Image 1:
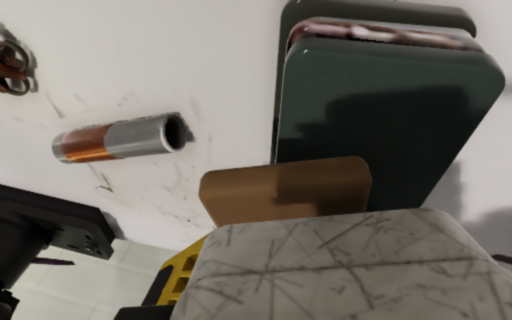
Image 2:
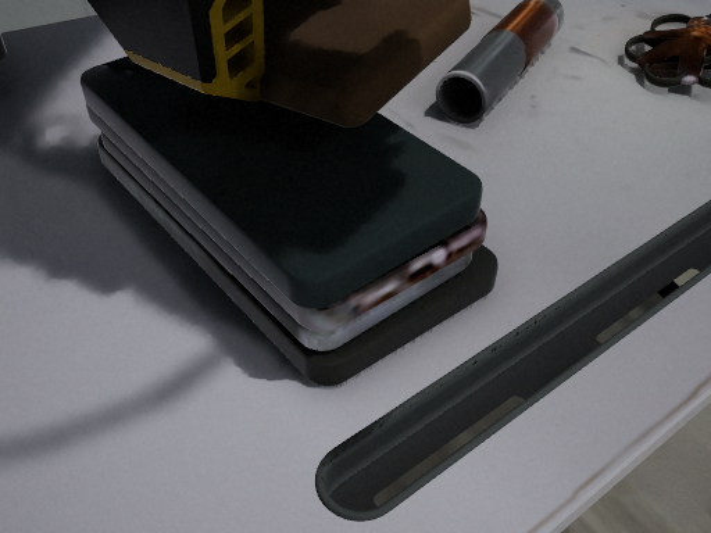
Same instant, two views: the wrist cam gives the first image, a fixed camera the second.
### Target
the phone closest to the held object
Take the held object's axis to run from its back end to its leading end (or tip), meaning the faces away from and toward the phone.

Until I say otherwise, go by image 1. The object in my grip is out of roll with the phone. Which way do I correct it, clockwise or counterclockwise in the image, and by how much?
Clockwise, by 11°.

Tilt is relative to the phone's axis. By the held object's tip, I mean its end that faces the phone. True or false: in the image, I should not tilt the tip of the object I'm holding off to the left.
True

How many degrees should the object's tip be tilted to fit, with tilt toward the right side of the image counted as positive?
13°

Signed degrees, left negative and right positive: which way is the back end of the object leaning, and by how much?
+13°

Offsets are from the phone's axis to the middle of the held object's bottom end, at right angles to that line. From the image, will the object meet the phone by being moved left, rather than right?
No

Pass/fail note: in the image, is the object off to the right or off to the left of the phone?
Off to the left

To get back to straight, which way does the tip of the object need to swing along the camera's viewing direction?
Away from the camera

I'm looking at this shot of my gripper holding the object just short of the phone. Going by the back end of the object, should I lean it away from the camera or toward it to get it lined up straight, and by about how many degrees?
Toward the camera, 6°

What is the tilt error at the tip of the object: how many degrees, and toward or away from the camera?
6° toward the camera
